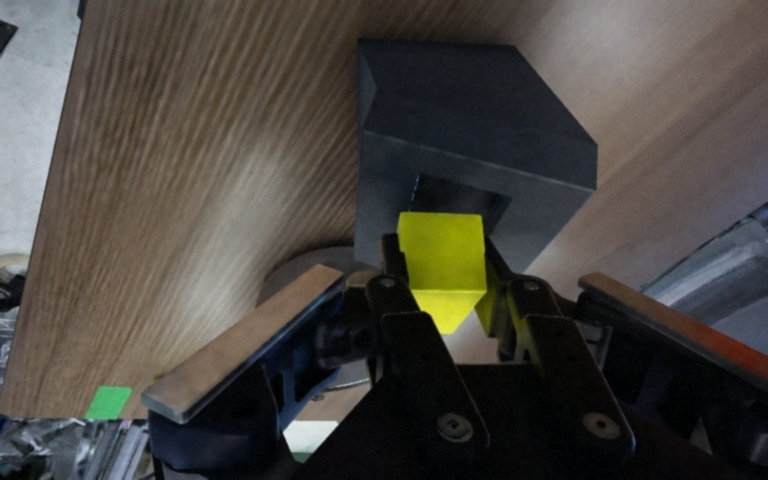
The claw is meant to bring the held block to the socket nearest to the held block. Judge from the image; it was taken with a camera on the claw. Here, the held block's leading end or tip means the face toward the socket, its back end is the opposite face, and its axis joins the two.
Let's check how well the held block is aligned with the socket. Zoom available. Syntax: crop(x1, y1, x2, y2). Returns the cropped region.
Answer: crop(300, 90, 570, 360)
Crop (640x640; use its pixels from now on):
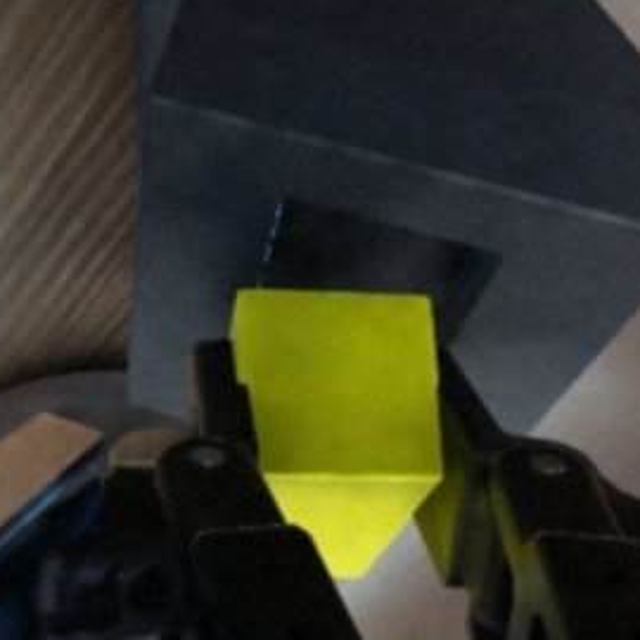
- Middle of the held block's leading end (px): [304, 371]
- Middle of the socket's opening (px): [348, 330]
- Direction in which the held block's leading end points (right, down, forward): [0.00, -0.90, 0.43]
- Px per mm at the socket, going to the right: 5.7
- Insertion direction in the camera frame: [0.25, -0.84, 0.48]
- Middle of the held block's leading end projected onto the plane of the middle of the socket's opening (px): [315, 324]
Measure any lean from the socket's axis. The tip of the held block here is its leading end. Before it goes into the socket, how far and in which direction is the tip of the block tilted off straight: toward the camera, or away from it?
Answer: 4° toward the camera
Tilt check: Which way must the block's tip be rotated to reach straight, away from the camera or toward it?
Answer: The tip must be rotated 4° away from the camera.
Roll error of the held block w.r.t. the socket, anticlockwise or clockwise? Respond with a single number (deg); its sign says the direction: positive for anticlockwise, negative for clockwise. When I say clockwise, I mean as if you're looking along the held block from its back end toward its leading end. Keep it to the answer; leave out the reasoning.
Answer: 1
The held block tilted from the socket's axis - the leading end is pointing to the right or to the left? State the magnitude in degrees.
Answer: 14° left
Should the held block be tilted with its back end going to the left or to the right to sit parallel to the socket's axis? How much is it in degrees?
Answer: 14° left
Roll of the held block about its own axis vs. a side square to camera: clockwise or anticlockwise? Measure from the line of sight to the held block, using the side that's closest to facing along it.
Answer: Clockwise
